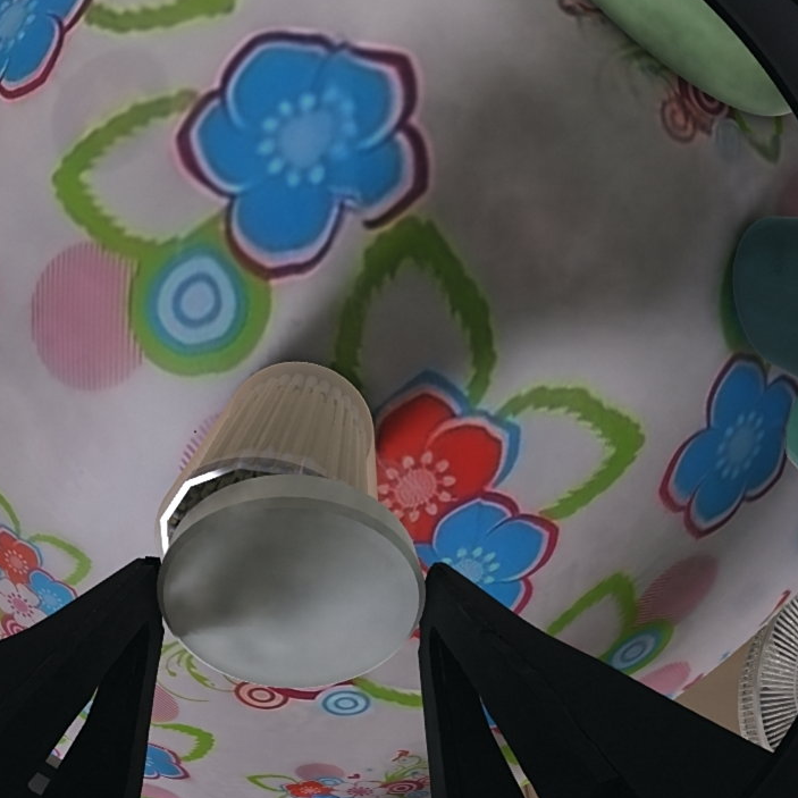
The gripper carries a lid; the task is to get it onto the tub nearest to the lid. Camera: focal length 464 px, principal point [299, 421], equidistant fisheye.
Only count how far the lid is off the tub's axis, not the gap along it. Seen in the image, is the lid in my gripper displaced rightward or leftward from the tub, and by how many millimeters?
Rightward, 7.4 mm
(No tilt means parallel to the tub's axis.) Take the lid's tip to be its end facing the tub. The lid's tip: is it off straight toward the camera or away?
Away, by 2°.
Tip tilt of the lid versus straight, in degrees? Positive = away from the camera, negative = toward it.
+2°
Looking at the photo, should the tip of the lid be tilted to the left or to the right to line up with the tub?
To the right.
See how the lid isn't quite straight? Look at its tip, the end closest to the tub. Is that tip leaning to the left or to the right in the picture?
Left
